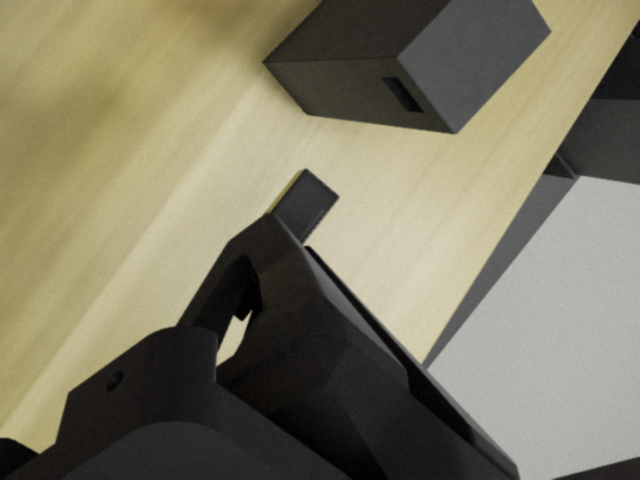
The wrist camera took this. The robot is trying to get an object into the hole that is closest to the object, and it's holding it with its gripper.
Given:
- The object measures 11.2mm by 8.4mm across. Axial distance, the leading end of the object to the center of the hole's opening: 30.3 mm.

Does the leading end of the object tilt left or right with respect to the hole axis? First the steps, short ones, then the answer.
Leading end at [319, 183]
10 mm back along its center line: [294, 214]
If it were straight, that would be at [291, 212]
The difference has a component of 3.7 px right
At about 4.06 px/mm, that's 3.7 / 4.06 = 0.9 mm
Its back end leans asin(0.9 / 10) = 5° that way, so its leading end points left
Answer: Left
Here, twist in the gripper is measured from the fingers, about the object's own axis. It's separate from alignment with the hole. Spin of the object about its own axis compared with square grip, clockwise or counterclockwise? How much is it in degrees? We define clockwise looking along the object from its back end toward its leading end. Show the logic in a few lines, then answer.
Across its leading end, its midline runs from [302, 168] to [336, 197]
Square in the fingers, that would run from [304, 168] to [333, 197]
So it's rolled about 18° counterclockwise
Answer: Counterclockwise, 18 deg
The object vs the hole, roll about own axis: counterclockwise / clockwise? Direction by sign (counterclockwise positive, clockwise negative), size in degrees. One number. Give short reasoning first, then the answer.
Across its leading end, its midline runs from [302, 168] to [336, 197]
Matched to the hole, that would run from [304, 168] to [334, 197]
So it's rolled about 13° counterclockwise
Answer: 13
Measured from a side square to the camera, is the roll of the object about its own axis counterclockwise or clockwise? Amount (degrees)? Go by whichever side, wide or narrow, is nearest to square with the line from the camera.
Clockwise, 10 deg
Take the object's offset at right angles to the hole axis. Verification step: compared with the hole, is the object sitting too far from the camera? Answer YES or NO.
YES
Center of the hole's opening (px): [402, 94]
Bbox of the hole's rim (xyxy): [380, 77, 424, 113]
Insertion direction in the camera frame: [0.68, -0.72, 0.14]
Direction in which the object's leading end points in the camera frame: [0.61, -0.78, 0.14]
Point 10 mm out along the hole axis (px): [375, 122]
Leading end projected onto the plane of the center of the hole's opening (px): [400, 98]
